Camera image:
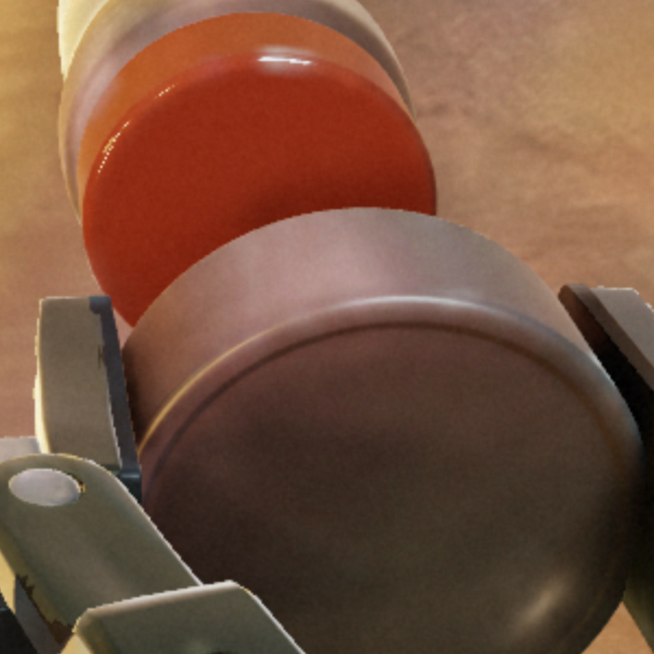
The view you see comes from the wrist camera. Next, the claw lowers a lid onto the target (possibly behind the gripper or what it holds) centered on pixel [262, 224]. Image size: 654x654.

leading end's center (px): (343,429)
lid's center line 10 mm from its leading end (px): (363,486)
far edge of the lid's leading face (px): (397,617)
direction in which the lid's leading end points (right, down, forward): [-0.07, -0.42, 0.91]
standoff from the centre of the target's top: 28 mm
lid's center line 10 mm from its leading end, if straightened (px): (362,492)
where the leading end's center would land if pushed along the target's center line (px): (300,285)
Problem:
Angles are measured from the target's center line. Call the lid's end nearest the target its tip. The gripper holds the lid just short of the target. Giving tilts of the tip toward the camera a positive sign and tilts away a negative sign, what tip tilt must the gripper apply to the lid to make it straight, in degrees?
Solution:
+4°
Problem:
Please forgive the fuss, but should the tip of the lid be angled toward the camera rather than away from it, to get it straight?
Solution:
Yes
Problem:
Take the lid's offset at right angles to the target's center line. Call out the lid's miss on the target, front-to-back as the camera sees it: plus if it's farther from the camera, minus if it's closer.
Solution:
+9 mm
